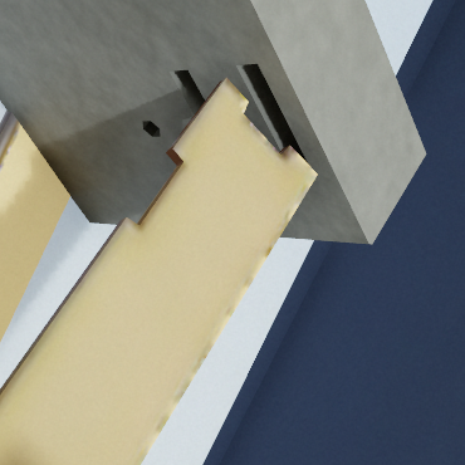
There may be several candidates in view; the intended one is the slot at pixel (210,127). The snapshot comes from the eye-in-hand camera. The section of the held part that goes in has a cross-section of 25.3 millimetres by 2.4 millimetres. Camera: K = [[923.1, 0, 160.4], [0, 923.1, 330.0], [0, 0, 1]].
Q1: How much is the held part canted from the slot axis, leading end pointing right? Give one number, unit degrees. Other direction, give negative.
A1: -1
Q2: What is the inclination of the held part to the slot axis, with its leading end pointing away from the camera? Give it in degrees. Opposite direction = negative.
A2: +1
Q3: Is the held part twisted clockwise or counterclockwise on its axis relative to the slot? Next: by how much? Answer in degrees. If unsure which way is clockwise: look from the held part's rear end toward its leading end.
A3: Counterclockwise, 22 degrees
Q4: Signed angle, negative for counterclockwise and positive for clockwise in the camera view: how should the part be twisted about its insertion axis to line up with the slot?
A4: 22°
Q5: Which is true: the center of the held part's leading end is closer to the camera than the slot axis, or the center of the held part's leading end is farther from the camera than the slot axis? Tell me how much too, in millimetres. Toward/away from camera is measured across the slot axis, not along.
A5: Closer, 16.1 mm
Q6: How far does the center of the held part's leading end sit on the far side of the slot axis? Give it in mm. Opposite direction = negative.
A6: -16.1
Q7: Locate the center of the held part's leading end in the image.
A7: (269, 128)
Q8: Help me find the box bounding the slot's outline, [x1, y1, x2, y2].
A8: [169, 69, 249, 178]
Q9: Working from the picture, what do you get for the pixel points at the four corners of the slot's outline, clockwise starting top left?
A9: (169, 71), (187, 69), (249, 178), (231, 178)
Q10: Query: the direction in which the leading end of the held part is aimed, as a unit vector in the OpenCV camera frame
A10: [0.50, -0.77, 0.40]
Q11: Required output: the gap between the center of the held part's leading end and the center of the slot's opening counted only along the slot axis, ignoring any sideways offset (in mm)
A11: 3.7 mm
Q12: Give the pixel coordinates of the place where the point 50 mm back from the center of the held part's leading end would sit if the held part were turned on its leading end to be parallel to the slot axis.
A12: (122, 336)
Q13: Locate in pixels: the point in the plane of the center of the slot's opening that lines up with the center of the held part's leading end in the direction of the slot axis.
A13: (279, 114)
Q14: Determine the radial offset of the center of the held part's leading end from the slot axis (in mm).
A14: 18.6 mm
